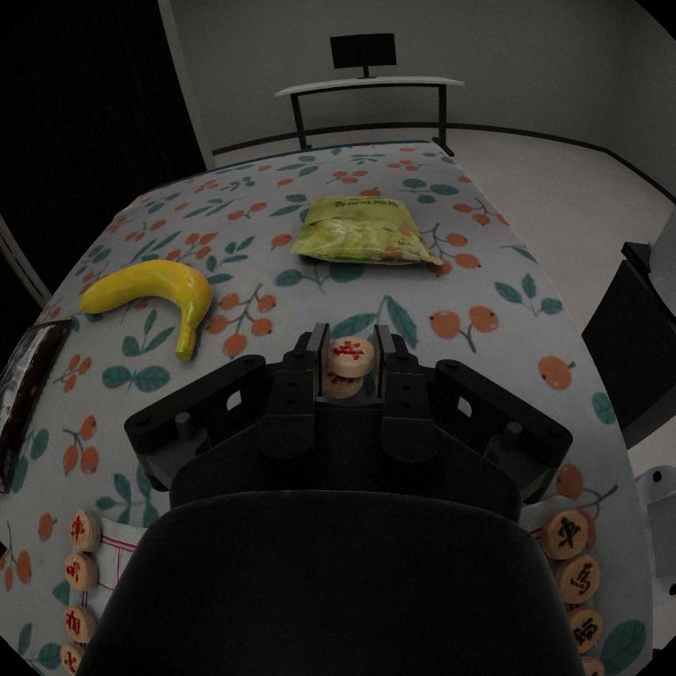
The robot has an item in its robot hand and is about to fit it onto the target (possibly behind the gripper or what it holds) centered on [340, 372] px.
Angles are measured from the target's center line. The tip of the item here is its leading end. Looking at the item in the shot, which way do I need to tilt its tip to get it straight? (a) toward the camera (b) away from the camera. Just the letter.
b
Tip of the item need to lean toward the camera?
No
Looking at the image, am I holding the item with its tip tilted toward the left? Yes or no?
Yes
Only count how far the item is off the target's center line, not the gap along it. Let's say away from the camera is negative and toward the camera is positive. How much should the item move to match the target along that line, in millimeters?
-3.5 mm
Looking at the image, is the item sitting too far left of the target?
No
